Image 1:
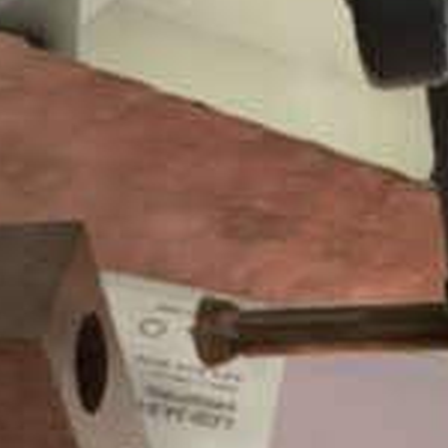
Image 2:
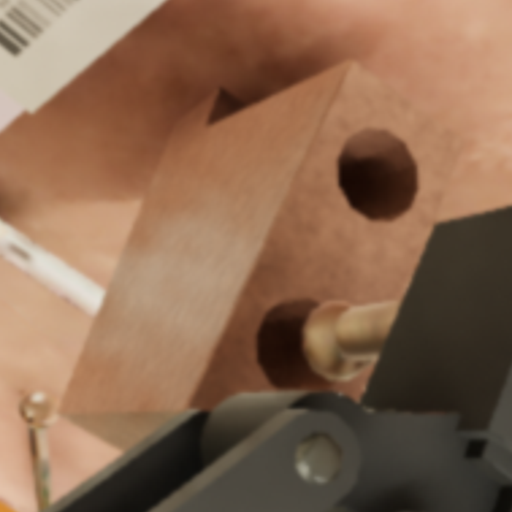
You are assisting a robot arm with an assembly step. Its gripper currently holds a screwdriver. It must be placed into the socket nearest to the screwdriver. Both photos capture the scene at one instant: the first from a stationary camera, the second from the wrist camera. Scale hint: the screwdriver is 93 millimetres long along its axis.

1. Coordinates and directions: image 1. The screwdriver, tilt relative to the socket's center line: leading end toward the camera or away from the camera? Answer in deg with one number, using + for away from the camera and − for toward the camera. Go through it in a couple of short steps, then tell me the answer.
If it were straight, the screwdriver would be seen about 77° from end-on
It's seen about 76° from end-on
Its back end leans 77 - 76 = 1° toward the camera, so its leading end points away from the camera
So: 1

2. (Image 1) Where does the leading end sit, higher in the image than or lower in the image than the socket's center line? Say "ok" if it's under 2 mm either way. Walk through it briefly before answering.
Leading end at (199, 332), socket at (92, 363)
Gap along the axis ≈ 12.1 mm
Pushed straight in, it lands at (93, 335)
Its miss has a component of 27.4 px up in the image
Scale that way ≈ 9.06 px/mm
Offset = 27.4 / 9.06 = 3.0 mm
So: Higher

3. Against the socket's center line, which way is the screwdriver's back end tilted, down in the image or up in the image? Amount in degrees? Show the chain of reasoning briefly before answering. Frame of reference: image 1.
Leading end at (199, 332)
20 mm back along its center line: (380, 324)
If it were straight, that would be at (380, 325)
The difference has a component of 1.3 px up in the image
At about 9.36 px/mm, that's 1.3 / 9.36 = 0.1 mm
Its back end leans asin(0.1 / 20) = 0° that way
So: 0 degrees

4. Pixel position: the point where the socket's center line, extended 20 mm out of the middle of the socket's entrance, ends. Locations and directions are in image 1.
(269, 357)

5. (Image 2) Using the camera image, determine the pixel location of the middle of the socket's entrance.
(301, 347)

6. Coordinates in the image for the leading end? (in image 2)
(332, 341)

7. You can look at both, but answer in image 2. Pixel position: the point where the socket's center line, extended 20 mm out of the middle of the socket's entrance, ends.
(400, 333)

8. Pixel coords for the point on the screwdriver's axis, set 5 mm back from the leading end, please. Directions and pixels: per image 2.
(358, 338)

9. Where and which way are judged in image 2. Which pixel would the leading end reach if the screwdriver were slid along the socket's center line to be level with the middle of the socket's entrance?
(276, 349)
